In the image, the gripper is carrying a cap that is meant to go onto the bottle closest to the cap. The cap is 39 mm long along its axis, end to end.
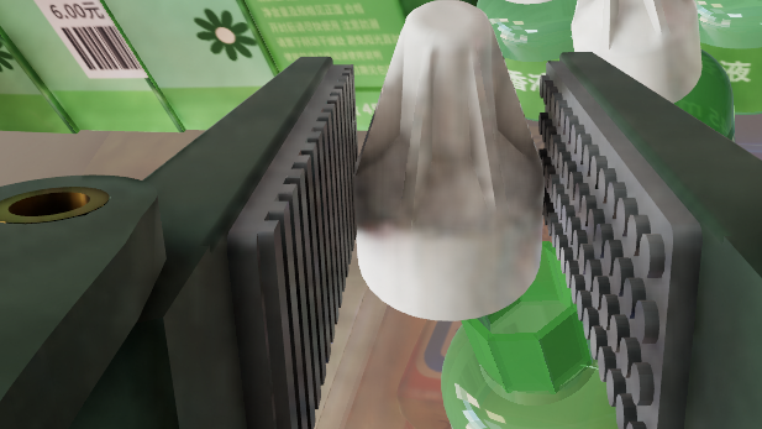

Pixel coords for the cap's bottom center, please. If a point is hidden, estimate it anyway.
(449, 252)
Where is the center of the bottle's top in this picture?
(518, 289)
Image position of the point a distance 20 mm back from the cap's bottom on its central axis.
(448, 146)
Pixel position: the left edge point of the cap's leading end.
(359, 267)
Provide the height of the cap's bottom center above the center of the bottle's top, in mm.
16.8
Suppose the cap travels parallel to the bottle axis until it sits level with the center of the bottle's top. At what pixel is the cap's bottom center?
(475, 317)
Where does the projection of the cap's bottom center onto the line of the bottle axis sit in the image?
(497, 222)
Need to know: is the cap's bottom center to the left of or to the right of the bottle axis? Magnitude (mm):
8.3 mm left
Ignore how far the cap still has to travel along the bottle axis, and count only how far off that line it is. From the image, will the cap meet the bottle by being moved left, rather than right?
No
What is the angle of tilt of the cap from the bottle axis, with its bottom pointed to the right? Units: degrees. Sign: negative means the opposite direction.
-15
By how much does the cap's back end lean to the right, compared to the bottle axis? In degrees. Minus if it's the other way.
+15
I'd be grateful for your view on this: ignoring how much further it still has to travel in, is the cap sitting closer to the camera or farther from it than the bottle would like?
closer
